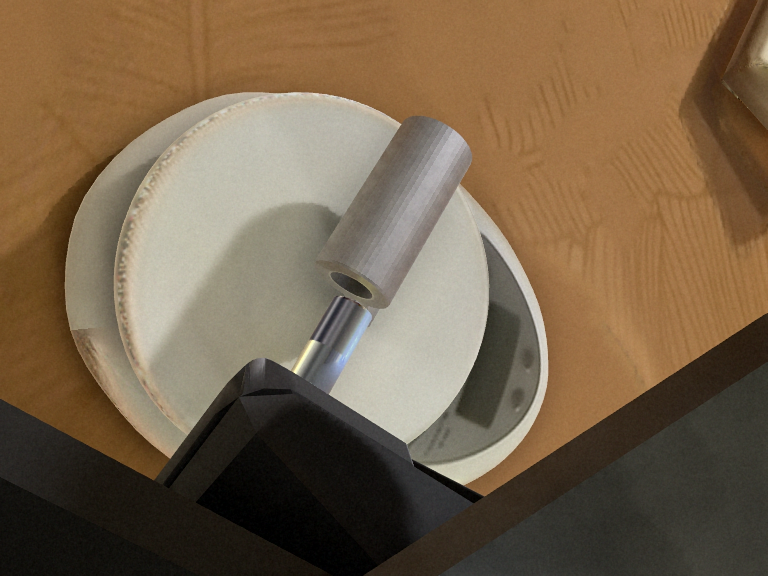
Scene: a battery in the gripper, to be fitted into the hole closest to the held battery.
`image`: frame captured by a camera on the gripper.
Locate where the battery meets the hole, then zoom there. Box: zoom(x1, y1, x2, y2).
zoom(260, 230, 460, 430)
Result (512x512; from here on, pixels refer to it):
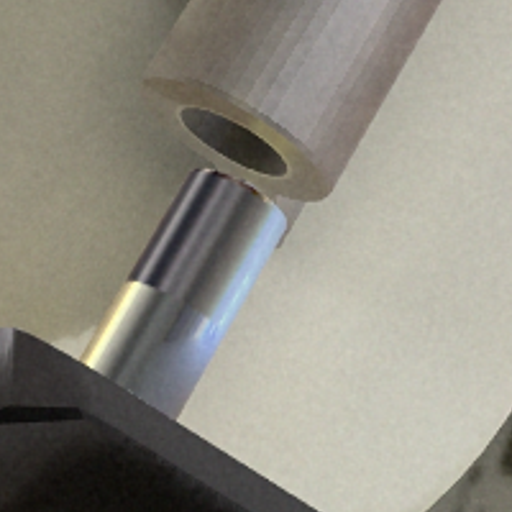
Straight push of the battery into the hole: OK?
No. Move the battery 3.0 mm left and 8.3 mm away from the camera. Then push it straight in.
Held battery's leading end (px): (244,185)
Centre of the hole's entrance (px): (232,141)
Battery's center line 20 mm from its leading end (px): (130,381)
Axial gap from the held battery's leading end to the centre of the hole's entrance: 5.4 mm
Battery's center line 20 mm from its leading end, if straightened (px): (128,380)
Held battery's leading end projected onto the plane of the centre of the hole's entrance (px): (273,135)
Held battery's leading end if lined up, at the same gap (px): (204,188)
